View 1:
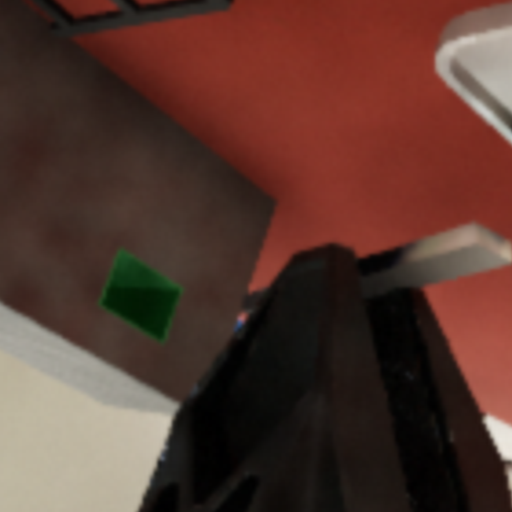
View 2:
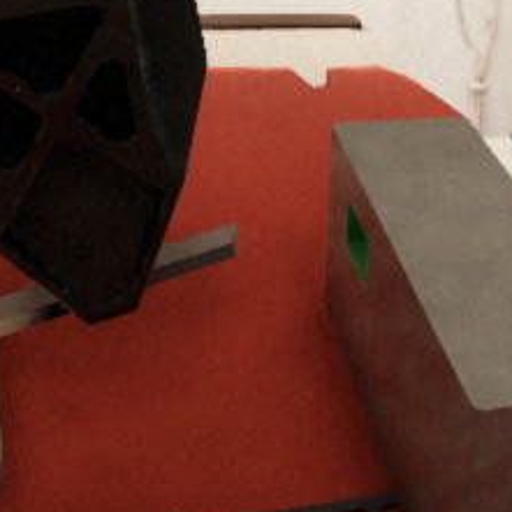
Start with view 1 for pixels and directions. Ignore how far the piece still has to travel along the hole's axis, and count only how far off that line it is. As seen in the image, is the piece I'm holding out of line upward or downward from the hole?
downward
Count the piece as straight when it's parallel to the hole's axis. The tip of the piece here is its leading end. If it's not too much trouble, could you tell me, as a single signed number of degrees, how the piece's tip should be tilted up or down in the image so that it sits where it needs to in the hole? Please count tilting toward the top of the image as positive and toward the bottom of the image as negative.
+13°
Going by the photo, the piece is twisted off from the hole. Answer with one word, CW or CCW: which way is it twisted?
CCW
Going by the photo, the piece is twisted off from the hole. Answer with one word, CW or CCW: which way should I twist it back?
CW
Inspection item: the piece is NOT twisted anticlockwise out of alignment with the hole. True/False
False
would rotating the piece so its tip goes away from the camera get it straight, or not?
no
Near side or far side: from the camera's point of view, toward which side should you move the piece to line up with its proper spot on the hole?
Near side
